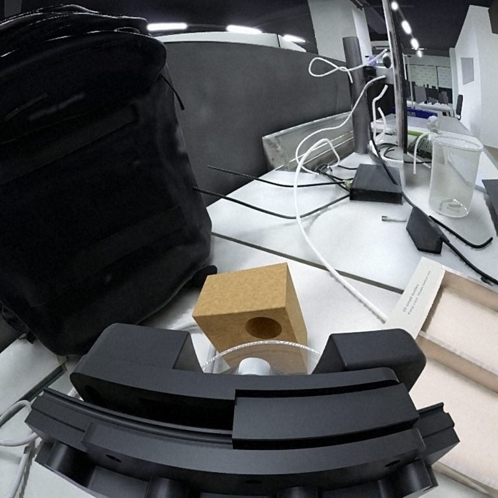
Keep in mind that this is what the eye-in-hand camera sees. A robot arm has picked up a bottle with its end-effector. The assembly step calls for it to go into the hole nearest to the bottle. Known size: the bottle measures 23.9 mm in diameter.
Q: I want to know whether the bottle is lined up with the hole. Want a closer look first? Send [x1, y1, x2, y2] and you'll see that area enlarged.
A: [210, 310, 310, 410]
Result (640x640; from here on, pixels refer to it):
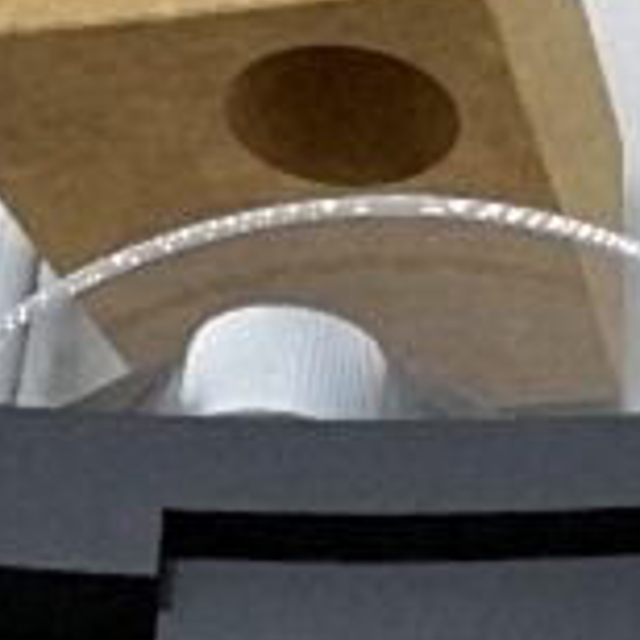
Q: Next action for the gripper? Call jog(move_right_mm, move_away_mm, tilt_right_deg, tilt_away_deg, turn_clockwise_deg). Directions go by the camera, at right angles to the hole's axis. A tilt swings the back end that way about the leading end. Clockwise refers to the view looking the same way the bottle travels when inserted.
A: jog(2.1, -13.4, -1, 6, 0)
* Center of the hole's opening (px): (341, 119)
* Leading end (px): (288, 358)
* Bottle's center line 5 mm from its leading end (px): (282, 396)
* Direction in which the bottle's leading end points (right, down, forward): [0.12, -0.48, 0.87]
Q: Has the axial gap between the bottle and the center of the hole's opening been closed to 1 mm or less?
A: No
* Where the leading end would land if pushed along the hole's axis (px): (313, 184)
